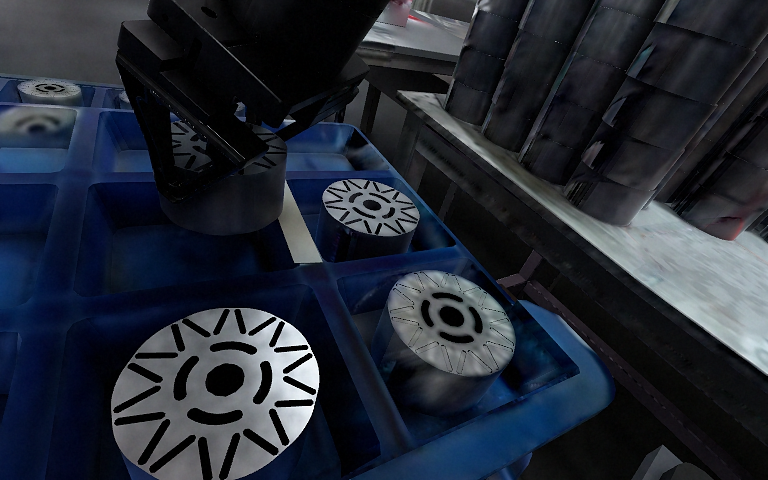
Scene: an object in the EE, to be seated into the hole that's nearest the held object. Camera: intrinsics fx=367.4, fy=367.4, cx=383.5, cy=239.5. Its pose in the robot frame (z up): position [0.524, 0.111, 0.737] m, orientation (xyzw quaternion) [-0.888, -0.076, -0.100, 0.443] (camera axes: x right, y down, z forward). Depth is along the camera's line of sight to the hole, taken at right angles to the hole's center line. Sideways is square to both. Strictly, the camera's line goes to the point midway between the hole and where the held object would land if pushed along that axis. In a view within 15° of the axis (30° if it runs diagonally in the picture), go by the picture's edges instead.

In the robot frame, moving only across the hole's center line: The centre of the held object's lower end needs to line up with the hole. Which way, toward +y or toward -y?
-y

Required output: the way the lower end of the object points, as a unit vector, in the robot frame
[0.02, 0.01, -1.00]

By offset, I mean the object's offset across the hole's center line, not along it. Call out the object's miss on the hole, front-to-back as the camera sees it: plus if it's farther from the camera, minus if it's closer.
+19.6 mm

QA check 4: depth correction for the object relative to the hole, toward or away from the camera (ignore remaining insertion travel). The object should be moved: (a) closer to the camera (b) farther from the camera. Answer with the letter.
a

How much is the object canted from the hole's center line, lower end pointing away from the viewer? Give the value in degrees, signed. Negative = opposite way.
0.2

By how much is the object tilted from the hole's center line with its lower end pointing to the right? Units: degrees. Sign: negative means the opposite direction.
1.0

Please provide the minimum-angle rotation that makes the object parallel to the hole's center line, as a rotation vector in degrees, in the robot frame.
[-1, 1, 0]

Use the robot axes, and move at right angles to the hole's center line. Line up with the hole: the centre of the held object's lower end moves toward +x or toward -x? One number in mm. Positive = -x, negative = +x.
10.0

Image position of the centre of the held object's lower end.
(225,199)

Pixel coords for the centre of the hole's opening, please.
(192,224)

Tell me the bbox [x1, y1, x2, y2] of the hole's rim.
[70, 179, 301, 300]

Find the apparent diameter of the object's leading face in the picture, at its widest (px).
123 px

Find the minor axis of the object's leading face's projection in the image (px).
64 px

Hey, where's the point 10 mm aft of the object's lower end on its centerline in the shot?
(225,187)

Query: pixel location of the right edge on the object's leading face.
(283,199)

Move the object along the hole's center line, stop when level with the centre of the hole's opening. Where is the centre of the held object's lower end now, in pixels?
(225,205)

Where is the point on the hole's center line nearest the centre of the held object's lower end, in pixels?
(191,217)

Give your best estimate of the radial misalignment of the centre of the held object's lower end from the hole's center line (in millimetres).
27.8 mm
